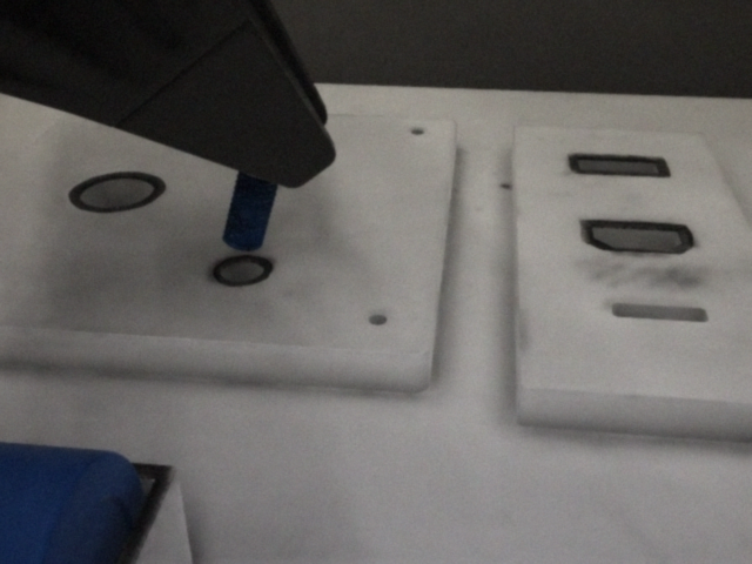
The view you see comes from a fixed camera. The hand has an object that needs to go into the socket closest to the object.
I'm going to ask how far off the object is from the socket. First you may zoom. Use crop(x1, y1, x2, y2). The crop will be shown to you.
crop(200, 140, 370, 310)
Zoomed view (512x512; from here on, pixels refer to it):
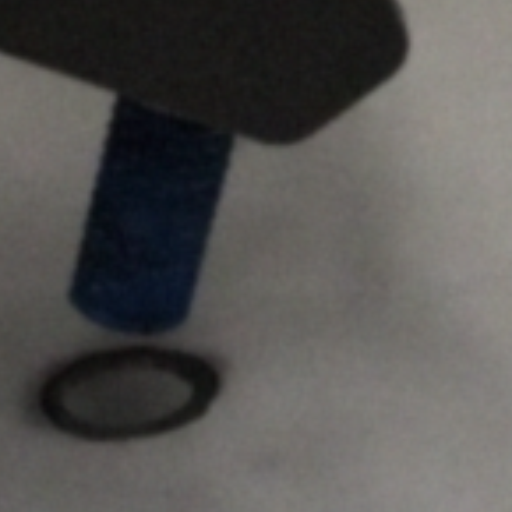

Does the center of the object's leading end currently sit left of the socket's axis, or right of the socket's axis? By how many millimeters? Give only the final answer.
right, 0.7 mm

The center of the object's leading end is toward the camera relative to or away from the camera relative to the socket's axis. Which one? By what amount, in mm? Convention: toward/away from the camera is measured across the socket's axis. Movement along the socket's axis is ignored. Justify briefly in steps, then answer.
Leading end at (128, 303), socket at (127, 391)
Gap along the axis ≈ 4.4 mm
Pushed straight in, it lands at (134, 360)
Its miss has a component of 30.7 px away from the camera
Scale that way ≈ 7.49 px/mm
Offset = 30.7 / 7.49 = 4.1 mm
Final answer: away, 4.1 mm

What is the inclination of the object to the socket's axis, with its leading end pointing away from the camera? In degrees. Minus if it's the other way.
4
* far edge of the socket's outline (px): (124, 358)
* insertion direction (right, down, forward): [0.01, 0.85, 0.53]
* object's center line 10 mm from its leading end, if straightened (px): (115, 168)
